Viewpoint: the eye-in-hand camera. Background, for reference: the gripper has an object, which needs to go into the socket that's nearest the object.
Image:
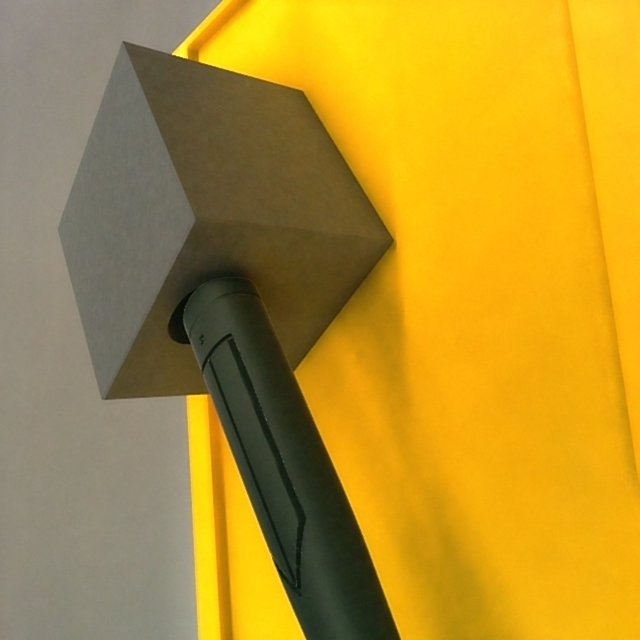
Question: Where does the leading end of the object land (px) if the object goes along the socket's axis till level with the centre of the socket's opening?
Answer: (216,296)

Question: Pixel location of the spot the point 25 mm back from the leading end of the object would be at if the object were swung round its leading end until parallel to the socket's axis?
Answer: (256,397)

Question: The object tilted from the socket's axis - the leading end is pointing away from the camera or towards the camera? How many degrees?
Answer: 0 degrees

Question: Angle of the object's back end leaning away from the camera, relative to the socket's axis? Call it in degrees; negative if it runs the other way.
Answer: 0

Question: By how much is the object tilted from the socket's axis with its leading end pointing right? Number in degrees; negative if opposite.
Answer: 0

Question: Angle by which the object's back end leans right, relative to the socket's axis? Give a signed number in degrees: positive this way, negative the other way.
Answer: 0

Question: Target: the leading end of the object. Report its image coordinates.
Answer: (217,299)

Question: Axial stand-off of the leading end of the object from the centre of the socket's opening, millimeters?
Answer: 0.8 mm

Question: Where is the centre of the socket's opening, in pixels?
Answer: (209,314)

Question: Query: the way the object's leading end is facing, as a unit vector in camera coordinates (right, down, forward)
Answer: [-0.38, -0.77, 0.52]

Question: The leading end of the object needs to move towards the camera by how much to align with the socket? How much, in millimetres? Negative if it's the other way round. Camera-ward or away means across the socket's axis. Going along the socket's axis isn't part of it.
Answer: -5.1

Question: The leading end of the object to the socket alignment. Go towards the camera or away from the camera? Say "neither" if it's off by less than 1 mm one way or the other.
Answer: away

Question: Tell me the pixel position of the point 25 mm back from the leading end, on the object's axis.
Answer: (256,397)
